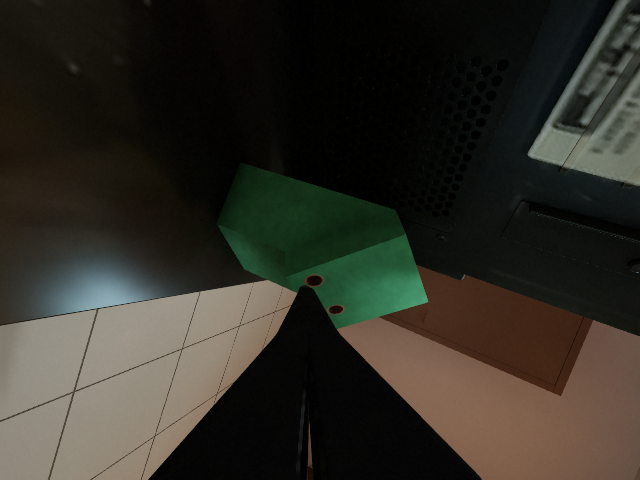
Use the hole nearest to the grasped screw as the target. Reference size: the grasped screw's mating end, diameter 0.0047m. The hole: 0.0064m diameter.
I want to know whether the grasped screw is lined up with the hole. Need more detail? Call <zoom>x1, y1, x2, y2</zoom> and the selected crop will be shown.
<zoom>250, 240, 350, 340</zoom>
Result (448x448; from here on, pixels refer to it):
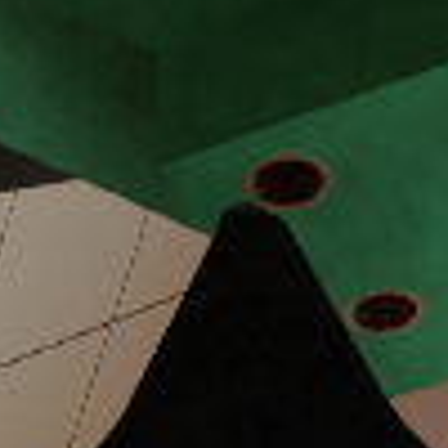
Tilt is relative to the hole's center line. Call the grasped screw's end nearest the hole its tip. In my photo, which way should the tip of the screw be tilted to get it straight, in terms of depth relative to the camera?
Toward the camera
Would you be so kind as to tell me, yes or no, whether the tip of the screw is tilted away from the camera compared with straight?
Yes
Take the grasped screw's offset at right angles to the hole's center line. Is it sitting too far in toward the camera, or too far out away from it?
Too far out away from it
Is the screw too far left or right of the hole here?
left
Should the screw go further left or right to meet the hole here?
right
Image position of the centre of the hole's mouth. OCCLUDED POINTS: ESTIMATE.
(287, 182)
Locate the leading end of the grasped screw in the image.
(245, 221)
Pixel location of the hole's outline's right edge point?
(324, 180)
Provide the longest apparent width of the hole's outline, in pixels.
73 px
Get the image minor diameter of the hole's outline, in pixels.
46 px
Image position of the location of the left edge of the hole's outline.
(250, 185)
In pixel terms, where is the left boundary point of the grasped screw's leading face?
(218, 223)
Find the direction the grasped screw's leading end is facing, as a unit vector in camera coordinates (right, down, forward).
[-0.05, -0.40, 0.91]
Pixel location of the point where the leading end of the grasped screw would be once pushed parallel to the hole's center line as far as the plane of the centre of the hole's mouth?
(244, 198)
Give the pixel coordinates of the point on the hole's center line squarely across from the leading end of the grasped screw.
(289, 205)
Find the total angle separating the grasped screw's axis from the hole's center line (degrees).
19°
